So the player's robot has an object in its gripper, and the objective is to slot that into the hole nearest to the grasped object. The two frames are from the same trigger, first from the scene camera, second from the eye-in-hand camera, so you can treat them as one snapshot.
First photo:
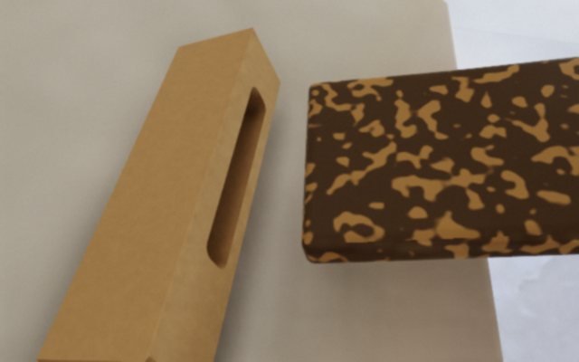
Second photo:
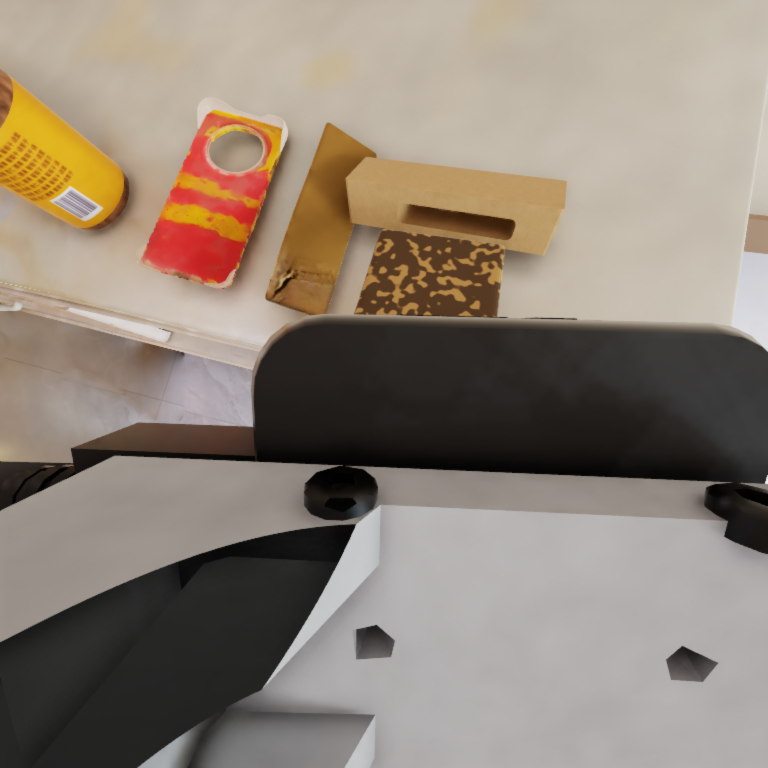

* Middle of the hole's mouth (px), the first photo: [240, 168]
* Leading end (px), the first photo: [306, 162]
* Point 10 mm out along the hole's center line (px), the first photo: [264, 164]
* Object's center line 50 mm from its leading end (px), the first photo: [456, 151]
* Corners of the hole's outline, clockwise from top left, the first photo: [253, 82], [267, 106], [224, 273], [204, 252]
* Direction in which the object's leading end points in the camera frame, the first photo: [-0.99, 0.06, 0.15]
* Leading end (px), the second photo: [441, 241]
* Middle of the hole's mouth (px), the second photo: [453, 221]
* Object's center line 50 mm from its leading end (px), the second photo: [426, 306]
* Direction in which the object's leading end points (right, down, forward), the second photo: [0.23, -0.91, 0.36]
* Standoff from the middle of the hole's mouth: 26.3 mm
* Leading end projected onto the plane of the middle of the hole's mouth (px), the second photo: [450, 220]
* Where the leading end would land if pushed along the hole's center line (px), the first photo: [239, 171]
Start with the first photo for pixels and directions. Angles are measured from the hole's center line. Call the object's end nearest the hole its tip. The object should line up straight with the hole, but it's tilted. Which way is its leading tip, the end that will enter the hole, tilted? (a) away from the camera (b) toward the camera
b
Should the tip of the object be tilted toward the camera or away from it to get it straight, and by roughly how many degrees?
Away from the camera, 13°
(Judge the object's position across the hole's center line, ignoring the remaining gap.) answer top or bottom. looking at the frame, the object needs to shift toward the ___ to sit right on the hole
top
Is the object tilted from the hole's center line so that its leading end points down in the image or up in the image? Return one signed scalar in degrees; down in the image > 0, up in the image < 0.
-4
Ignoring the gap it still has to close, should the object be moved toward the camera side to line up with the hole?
No
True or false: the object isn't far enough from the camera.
True
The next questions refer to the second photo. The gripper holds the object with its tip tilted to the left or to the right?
The tip is tilted to the left.
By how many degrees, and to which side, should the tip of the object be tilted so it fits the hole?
9° to the right
